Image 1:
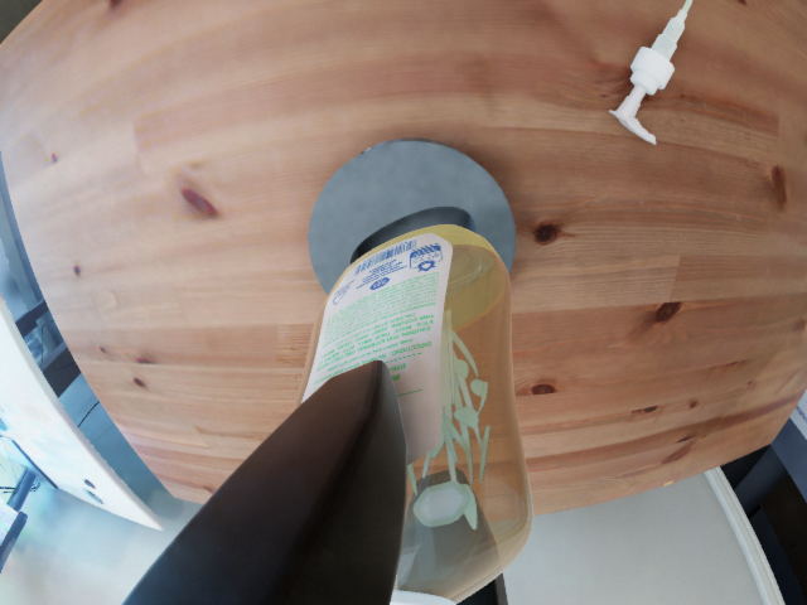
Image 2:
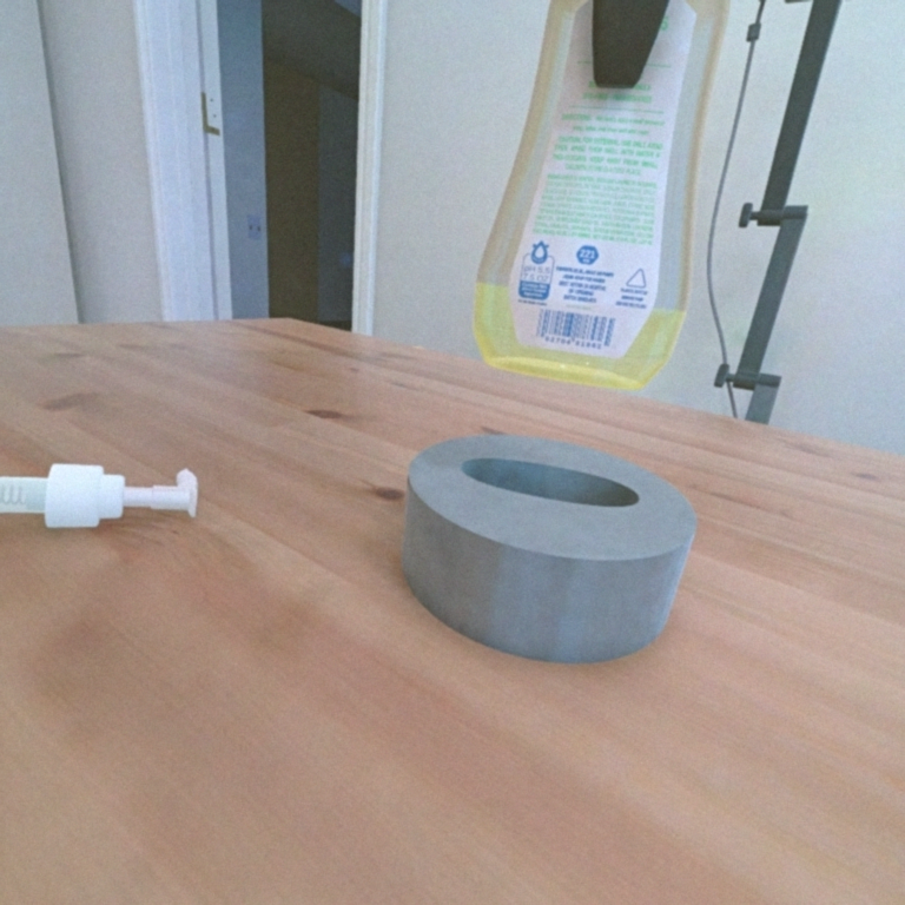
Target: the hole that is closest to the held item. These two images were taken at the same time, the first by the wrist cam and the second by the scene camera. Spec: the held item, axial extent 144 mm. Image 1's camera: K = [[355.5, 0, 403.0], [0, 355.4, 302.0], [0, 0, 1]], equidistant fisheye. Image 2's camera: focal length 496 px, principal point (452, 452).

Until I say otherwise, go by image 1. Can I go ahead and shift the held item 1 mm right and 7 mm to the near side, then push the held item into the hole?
No. That move goes the wrong way. Shift the held item 1 mm right and 7 mm to the far side. Then slide it straight in.
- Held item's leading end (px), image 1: (409, 273)
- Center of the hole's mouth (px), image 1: (411, 248)
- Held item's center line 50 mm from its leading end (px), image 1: (405, 341)
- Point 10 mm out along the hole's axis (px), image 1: (411, 255)
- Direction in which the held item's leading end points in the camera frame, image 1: [0.04, -0.50, 0.86]
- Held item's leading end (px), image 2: (562, 373)
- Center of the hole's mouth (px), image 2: (547, 480)
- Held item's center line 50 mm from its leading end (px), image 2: (589, 235)
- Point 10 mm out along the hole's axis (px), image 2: (551, 459)
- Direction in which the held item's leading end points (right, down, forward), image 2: [-0.12, 0.93, 0.35]
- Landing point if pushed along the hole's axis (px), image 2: (541, 485)
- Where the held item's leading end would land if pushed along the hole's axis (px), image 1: (410, 237)
